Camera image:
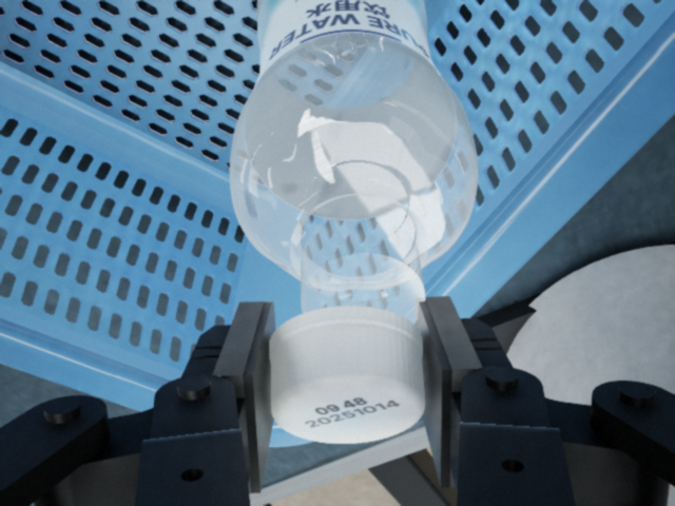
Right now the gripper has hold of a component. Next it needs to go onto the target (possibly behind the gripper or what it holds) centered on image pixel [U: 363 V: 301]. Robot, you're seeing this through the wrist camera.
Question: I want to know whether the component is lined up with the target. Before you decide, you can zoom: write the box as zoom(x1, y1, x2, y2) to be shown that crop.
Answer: zoom(200, 200, 470, 470)
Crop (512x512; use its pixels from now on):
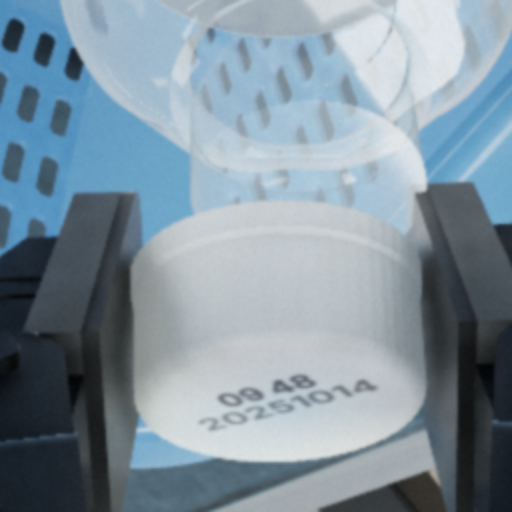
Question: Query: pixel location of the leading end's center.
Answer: (275, 276)
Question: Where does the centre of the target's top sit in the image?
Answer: (308, 192)
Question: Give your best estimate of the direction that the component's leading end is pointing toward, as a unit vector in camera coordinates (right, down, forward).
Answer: [-0.03, -0.81, 0.59]
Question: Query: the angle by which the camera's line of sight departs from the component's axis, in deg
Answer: 61 degrees
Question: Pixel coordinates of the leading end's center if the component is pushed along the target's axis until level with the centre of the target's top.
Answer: (273, 237)
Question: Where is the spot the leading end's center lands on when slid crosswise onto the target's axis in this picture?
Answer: (311, 230)
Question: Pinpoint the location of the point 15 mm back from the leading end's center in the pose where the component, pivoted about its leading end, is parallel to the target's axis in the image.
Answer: (280, 388)
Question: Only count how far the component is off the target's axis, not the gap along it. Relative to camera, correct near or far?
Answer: Near
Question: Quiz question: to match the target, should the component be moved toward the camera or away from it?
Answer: Toward it
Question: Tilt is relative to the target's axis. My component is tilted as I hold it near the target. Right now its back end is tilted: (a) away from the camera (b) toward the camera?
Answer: a
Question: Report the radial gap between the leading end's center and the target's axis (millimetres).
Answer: 8 mm
